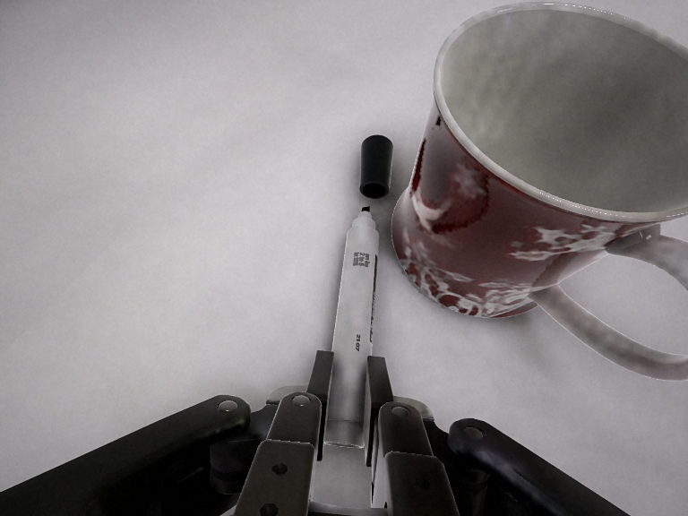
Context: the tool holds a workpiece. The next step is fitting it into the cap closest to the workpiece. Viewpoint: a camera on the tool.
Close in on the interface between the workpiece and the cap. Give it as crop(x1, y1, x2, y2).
crop(320, 160, 420, 260)
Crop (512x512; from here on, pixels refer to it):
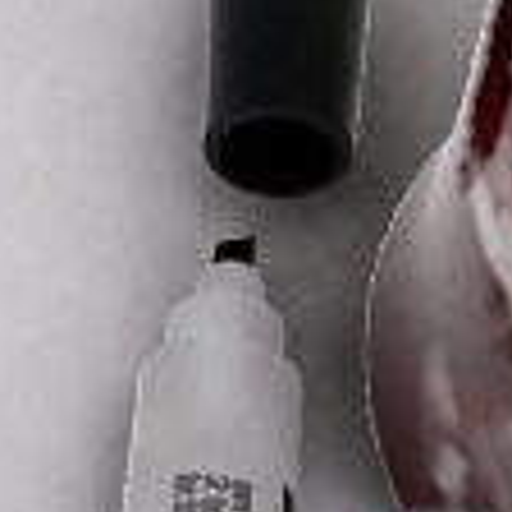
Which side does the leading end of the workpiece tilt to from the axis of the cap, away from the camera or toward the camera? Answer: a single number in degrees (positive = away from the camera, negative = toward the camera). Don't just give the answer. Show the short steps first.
If it were straight, the workpiece would be seen about 56° from end-on
It's seen about 48° from end-on
Its back end leans 56 - 48 = 8° toward the camera, so its leading end points away from the camera
=> 8
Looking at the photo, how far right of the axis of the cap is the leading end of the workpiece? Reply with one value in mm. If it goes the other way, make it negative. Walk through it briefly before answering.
Leading end at (239, 240), cap at (277, 154)
Gap along the axis ≈ 10.3 mm
Pushed straight in, it lands at (246, 161)
Its miss has a component of 30.5 px left
Scale that way ≈ 9.16 px/mm
Offset = 30.5 / 9.16 = 3.3 mm
=> -3.3
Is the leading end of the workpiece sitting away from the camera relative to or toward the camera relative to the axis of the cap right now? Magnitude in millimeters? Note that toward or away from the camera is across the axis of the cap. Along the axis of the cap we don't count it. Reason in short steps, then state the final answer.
Leading end at (239, 240), cap at (277, 154)
Gap along the axis ≈ 10.3 mm
Pushed straight in, it lands at (246, 161)
Its miss has a component of 9.2 px away from the camera
Scale that way ≈ 5.63 px/mm
Offset = 9.2 / 5.63 = 1.6 mm
=> Away, 1.6 mm
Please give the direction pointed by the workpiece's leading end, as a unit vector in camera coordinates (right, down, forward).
[0.11, -0.83, 0.54]
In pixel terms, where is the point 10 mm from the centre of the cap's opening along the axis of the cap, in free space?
(271, 231)
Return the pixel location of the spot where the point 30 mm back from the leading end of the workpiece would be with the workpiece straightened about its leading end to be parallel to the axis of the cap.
(216, 493)
